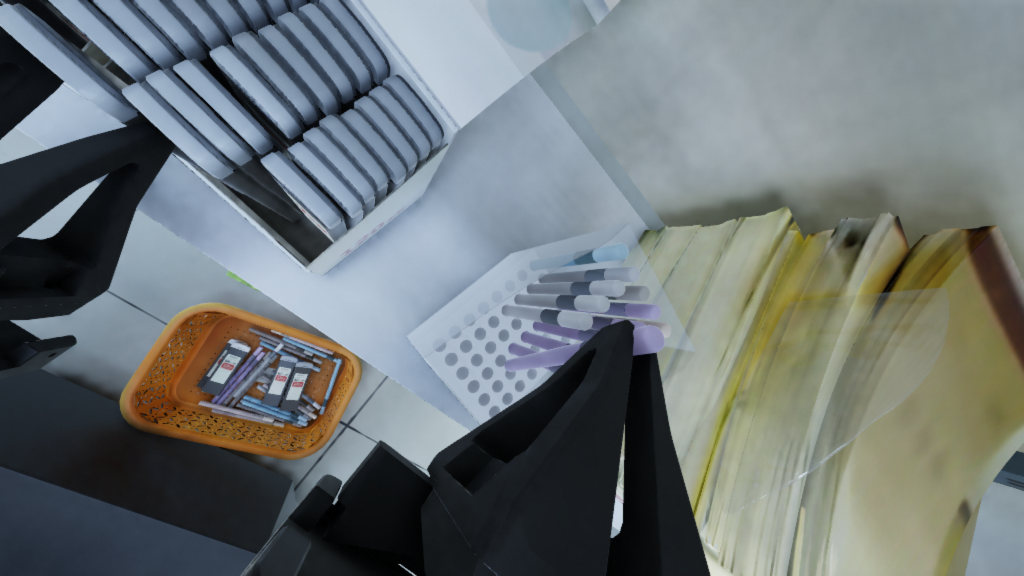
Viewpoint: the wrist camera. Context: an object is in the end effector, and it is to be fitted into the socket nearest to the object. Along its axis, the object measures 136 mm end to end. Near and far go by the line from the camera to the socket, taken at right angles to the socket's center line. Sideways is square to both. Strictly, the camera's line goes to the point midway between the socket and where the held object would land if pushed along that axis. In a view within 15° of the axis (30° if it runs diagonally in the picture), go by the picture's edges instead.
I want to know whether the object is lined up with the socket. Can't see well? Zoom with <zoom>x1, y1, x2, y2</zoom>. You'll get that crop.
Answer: <zoom>460, 330, 560, 430</zoom>
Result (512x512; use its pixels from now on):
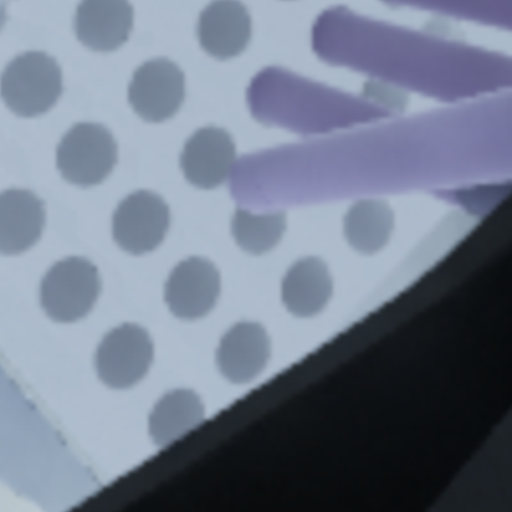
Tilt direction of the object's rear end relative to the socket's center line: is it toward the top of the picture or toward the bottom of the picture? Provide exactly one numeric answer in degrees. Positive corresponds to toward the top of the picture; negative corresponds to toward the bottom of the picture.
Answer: 12
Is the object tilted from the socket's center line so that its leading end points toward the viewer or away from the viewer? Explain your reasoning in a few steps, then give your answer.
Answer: Leading end at (252, 182)
50 mm back along its center line: (406, 153)
If it were straight, that would be at (442, 285)
The difference has a component of 77.7 px toward the viewer
At about 7.56 px/mm, that's 77.7 / 7.56 = 10.3 mm
Its rear end leans asin(10.3 / 50) = 12° that way, so its leading end points away from the viewer
Answer: away
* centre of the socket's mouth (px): (210, 158)
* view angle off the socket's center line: 27°
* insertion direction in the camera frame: [-0.43, 0.01, 0.90]
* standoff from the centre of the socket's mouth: 14.8 mm
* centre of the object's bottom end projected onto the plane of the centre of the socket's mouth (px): (210, 160)
